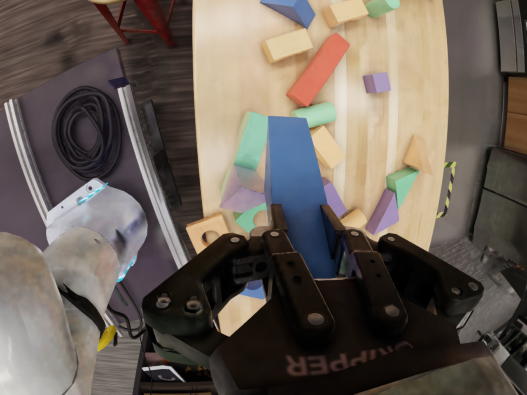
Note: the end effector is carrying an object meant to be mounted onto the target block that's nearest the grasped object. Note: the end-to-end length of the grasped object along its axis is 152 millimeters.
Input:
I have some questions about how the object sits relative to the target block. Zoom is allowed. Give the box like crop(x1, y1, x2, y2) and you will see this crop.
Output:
crop(210, 0, 490, 280)
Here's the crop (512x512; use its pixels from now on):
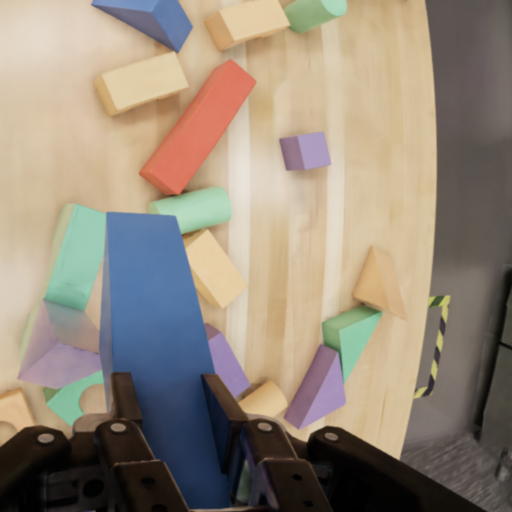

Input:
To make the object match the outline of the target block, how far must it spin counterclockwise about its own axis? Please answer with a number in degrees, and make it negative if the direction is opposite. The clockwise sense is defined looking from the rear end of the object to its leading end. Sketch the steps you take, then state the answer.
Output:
Across its leading end, its midline runs from [102, 282] to [169, 285]
Matched to the target block, that would run from [104, 272] to [167, 294]
So it's rolled about 16° counterclockwise
Answer: -16

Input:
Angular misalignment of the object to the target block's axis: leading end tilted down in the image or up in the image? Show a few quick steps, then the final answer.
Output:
Leading end at [136, 283]
50 mm back along its center line: [149, 307]
If it were straight, that would be at [167, 301]
The difference has a component of 5.6 px down in the image
At about 2.25 px/mm, that's 5.6 / 2.25 = 2.5 mm
Its rear end leans asin(2.5 / 50) = 3° that way, so its leading end points up in the image
Answer: Up

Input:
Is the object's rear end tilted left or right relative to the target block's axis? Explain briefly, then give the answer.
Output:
Leading end at [136, 283]
50 mm back along its center line: [149, 307]
If it were straight, that would be at [167, 301]
The difference has a component of 17.0 px left
At about 2.19 px/mm, that's 17.0 / 2.19 = 7.8 mm
Its rear end leans asin(7.8 / 50) = 9° that way, so its leading end points right
Answer: Left

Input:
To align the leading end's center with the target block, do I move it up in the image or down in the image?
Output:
Down

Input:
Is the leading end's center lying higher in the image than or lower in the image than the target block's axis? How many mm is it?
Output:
2.3 mm higher
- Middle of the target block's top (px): [80, 257]
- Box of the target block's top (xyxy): [43, 202, 117, 311]
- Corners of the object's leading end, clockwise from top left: [106, 210], [175, 215], [163, 351], [98, 349]
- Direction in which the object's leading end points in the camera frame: [-0.04, -0.36, 0.93]

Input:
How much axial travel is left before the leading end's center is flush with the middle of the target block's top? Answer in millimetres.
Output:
Can't tell exactly when looking along the axis: about 140 to 182 mm. A side view would help.
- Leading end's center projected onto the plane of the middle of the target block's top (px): [85, 255]
